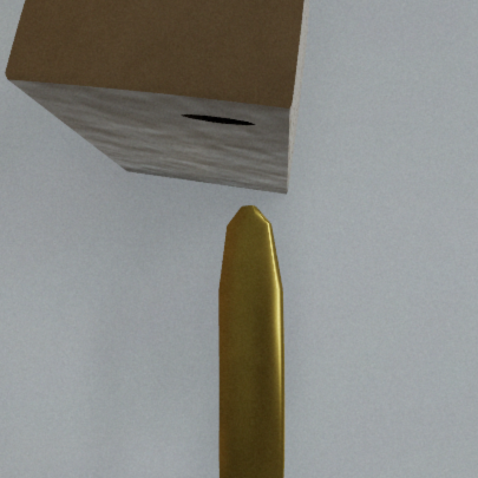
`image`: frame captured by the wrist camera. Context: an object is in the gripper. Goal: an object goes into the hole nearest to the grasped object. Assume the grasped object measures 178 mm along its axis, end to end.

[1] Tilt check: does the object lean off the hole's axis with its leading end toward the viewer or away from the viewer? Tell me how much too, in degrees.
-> 2 deg away
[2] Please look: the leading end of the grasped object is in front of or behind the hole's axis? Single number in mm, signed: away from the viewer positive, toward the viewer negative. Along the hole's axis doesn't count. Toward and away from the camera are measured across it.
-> 6
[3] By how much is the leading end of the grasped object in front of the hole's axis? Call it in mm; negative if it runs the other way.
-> -6
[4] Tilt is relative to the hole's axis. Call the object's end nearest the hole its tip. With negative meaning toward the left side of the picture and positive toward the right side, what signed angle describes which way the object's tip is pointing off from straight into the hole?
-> -11°
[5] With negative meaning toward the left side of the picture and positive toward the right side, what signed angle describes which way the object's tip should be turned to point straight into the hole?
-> +11°
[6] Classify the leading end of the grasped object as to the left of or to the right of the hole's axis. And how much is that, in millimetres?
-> 5 mm right
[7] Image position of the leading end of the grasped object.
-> (248, 206)
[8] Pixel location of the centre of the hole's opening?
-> (218, 120)
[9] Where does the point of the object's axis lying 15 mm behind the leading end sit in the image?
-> (251, 346)
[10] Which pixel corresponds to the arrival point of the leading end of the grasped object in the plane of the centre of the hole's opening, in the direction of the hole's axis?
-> (258, 140)
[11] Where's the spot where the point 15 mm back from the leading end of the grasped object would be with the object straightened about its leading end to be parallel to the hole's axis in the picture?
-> (224, 344)
